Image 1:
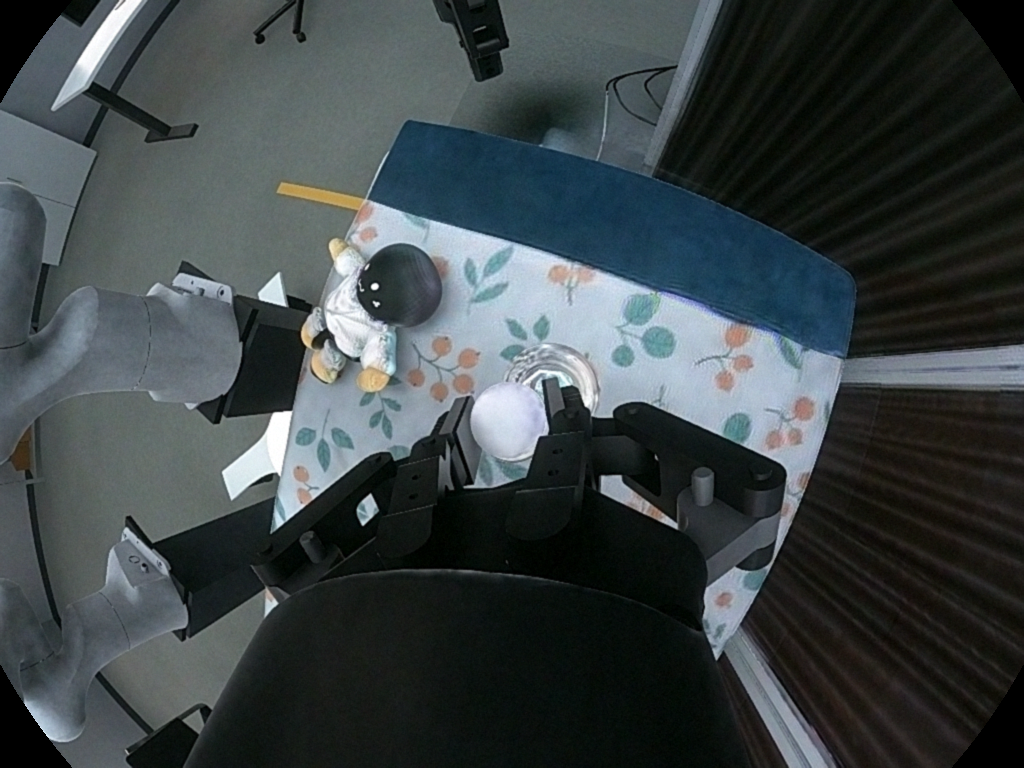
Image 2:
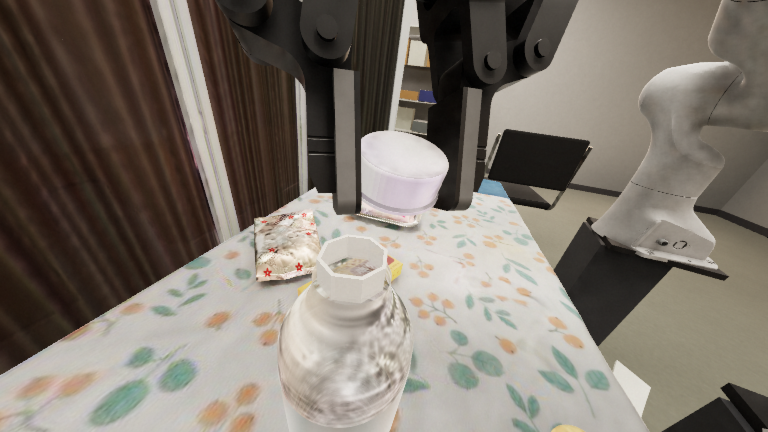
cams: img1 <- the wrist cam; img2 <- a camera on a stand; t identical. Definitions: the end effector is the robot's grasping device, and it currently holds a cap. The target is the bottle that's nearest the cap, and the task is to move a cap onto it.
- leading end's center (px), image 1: [513, 425]
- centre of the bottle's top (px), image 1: [546, 396]
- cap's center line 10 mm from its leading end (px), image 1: [509, 421]
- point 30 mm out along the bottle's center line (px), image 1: [544, 399]
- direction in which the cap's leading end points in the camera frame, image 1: [0.17, 0.26, 0.95]
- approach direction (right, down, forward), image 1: [0.12, -0.01, 0.99]
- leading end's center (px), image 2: [394, 185]
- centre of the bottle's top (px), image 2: [353, 254]
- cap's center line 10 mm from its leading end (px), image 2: [401, 161]
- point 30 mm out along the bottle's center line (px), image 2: [359, 173]
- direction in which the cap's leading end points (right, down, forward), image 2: [-0.18, 0.71, 0.68]
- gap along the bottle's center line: 23.2 mm
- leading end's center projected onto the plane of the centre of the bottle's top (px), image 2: [386, 238]
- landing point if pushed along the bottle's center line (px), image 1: [519, 419]
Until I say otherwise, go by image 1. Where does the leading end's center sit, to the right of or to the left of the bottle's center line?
left
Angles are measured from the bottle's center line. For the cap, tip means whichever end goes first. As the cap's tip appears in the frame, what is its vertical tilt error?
Tip tilted down
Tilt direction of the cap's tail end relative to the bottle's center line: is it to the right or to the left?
left
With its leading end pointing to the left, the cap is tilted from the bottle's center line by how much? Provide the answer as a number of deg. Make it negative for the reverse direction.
-3
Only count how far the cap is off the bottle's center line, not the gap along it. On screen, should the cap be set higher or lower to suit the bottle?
higher
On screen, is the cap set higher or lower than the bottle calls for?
lower
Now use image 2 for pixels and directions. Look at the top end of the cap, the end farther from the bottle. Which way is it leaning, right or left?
Right
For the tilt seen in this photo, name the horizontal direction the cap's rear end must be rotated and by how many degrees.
Left, 4°
